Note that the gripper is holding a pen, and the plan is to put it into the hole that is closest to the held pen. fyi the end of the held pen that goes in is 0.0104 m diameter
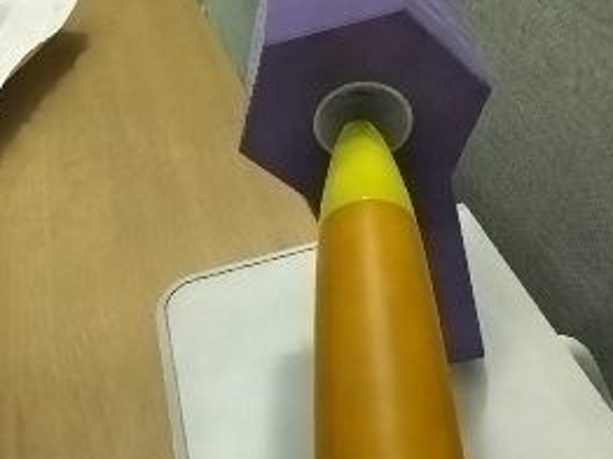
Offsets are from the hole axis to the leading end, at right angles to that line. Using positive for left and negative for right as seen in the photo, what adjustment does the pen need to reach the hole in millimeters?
-0.7 mm
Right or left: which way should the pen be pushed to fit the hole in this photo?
It should be pushed to the right.
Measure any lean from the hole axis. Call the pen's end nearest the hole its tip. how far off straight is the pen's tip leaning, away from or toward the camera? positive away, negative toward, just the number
-5°
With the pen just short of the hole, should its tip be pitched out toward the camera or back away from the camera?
Back away from the camera
